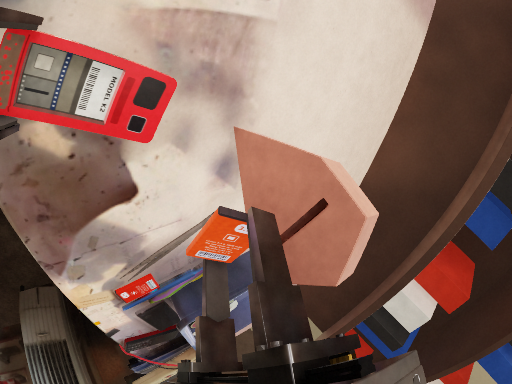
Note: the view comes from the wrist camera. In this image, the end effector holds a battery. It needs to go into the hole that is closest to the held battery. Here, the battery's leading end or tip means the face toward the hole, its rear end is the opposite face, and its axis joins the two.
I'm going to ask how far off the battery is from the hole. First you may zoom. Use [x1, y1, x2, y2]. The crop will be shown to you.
[170, 130, 370, 330]
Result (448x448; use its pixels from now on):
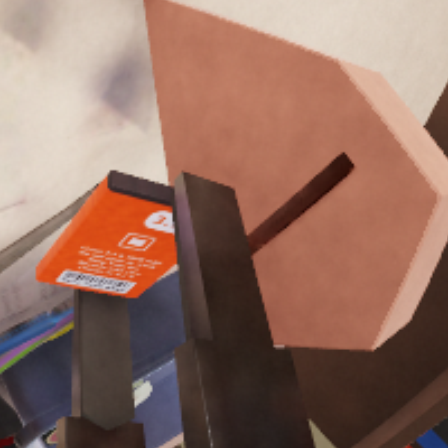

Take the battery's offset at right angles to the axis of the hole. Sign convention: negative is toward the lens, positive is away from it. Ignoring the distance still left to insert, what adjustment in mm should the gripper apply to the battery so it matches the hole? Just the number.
-23.4

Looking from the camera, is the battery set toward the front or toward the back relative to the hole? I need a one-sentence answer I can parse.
It is set toward the back.

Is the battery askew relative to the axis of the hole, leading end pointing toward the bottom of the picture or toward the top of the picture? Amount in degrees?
down, 20 degrees

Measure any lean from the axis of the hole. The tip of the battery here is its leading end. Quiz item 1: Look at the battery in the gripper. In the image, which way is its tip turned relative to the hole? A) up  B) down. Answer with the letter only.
B

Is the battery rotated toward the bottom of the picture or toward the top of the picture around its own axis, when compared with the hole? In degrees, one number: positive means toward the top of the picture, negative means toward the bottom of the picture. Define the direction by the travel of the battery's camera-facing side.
-3

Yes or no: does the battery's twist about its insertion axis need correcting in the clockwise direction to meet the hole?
No

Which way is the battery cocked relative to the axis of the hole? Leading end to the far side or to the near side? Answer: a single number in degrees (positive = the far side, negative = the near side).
-12

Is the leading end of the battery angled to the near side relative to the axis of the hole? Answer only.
yes

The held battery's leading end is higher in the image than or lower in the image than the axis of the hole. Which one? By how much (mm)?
lower, 5.5 mm

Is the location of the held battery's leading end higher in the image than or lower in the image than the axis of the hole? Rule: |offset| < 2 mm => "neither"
lower
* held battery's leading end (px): x=177, y=255
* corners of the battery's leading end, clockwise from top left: x=134, y=284, x=228, y=200, x=232, y=217, x=135, y=299
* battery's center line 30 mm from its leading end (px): x=81, y=235
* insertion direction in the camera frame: [0.67, 0.01, 0.74]
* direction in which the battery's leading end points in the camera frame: [0.83, 0.28, 0.49]
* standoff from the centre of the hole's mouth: 24.9 mm
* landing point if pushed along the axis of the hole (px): x=230, y=244
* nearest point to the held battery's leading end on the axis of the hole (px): x=235, y=223
